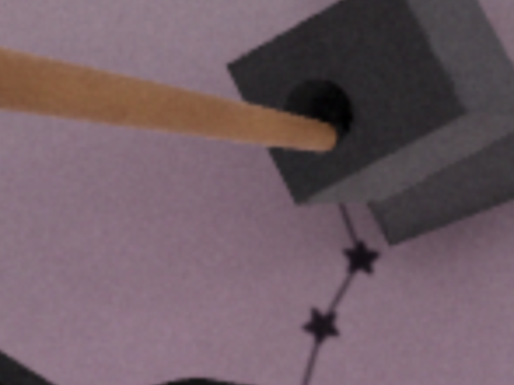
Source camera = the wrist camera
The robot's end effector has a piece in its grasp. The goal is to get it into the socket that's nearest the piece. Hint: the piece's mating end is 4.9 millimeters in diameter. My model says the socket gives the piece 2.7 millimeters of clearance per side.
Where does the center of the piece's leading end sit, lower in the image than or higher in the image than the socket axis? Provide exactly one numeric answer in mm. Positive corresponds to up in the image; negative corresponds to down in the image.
-3

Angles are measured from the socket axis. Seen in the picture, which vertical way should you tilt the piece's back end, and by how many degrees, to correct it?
Down, 3°

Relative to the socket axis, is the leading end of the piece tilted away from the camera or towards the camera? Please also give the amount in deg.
1 degree towards

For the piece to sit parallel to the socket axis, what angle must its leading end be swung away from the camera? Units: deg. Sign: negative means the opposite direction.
+1

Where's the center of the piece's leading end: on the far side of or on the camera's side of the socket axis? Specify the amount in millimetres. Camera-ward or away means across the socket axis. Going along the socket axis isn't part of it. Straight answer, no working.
6 mm to the camera's side

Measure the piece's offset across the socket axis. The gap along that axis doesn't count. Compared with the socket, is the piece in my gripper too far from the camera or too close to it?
It's too close to the camera.
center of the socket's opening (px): [318, 114]
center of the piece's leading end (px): [326, 137]
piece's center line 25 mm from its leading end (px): [259, 125]
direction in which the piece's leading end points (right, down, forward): [0.51, 0.20, 0.84]
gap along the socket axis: 13 mm
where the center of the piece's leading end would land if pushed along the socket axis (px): [355, 138]
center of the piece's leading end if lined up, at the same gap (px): [287, 113]
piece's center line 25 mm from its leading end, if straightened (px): [262, 136]
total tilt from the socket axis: 3 degrees
